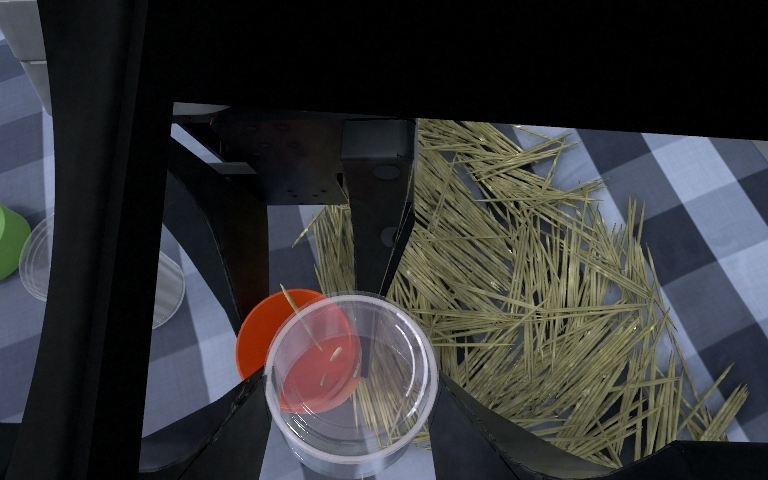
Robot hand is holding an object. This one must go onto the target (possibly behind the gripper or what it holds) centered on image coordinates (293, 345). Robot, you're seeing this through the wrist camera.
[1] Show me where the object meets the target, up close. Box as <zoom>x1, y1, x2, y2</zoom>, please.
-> <zoom>110, 60, 530, 480</zoom>
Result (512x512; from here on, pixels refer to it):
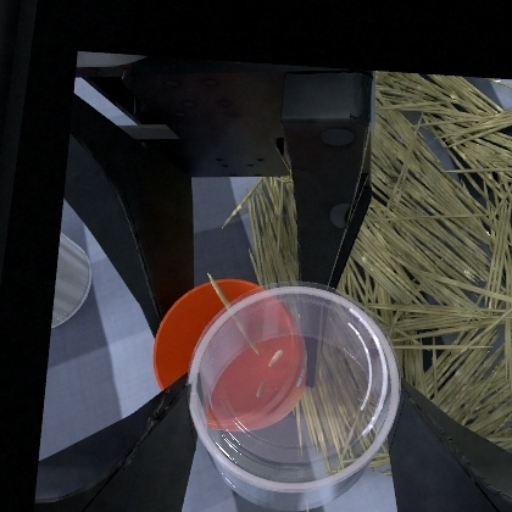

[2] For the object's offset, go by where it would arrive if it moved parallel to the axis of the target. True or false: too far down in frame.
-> True

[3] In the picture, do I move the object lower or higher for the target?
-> Move it higher in the picture.

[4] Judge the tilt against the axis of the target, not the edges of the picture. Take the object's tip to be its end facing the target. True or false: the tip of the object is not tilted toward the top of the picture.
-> True

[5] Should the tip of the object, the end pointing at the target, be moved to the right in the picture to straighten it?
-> Yes

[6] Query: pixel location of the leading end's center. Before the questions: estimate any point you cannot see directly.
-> [292, 414]

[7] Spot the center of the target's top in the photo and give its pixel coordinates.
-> [223, 347]

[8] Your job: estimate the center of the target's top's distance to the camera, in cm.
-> 19.4 cm

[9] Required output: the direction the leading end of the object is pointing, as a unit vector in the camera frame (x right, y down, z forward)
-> [-0.07, 0.57, 0.82]

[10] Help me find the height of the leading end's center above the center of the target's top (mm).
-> 13.8 mm

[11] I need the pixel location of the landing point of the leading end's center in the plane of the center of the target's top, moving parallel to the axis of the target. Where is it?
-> [299, 418]
